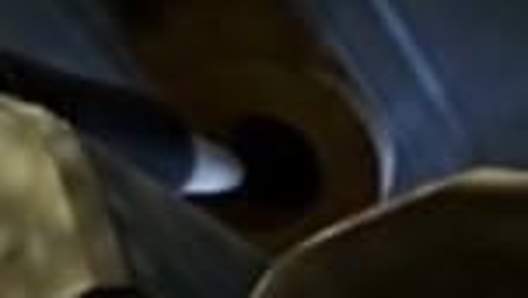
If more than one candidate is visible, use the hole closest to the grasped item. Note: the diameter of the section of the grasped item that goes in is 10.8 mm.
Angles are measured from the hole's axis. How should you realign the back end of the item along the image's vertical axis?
Tilt it down
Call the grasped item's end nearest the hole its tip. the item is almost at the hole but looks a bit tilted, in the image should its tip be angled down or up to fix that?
its tip should be angled up.
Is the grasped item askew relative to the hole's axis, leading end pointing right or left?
right
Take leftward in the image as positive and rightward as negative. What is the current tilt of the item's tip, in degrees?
-14°
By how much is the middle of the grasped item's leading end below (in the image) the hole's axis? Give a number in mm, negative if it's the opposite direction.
0
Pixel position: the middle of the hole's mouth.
[254, 172]
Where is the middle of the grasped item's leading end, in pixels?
[229, 172]
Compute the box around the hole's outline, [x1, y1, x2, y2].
[192, 113, 320, 231]
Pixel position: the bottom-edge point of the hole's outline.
[257, 231]
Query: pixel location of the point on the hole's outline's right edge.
[320, 174]
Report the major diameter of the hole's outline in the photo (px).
131 px
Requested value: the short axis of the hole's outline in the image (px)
116 px
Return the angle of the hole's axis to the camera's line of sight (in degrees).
7°
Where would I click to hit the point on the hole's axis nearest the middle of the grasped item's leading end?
[249, 174]
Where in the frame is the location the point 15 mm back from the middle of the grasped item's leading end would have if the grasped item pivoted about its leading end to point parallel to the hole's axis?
[207, 182]
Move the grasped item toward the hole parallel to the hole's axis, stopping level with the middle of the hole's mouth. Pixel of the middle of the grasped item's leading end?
[235, 169]
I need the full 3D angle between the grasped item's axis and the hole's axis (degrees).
16°
